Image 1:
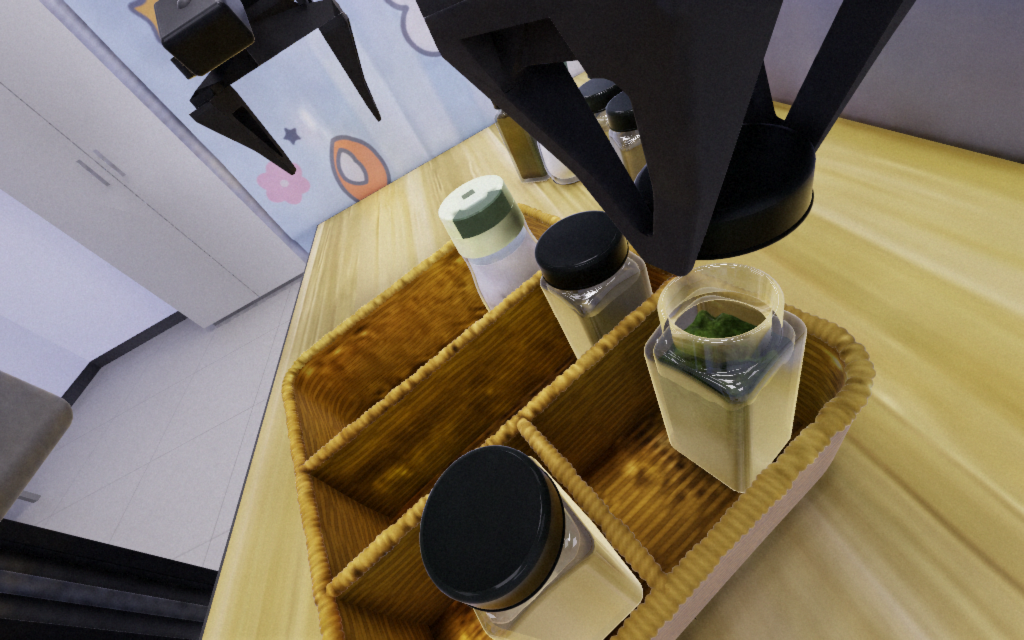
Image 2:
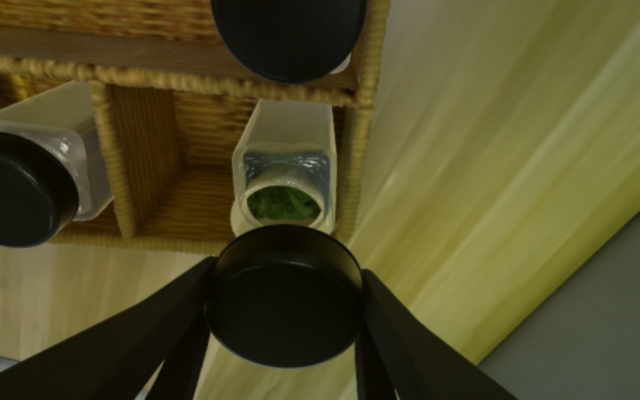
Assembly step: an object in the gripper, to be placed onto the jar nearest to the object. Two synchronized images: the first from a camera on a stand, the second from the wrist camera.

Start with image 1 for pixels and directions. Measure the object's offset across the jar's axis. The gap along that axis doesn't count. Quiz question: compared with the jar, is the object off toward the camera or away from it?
Away from it
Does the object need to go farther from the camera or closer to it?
Closer to the camera, by 5.0 mm.
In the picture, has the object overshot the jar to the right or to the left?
It has overshot to the right.
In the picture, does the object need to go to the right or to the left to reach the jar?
It needs to go to the left.
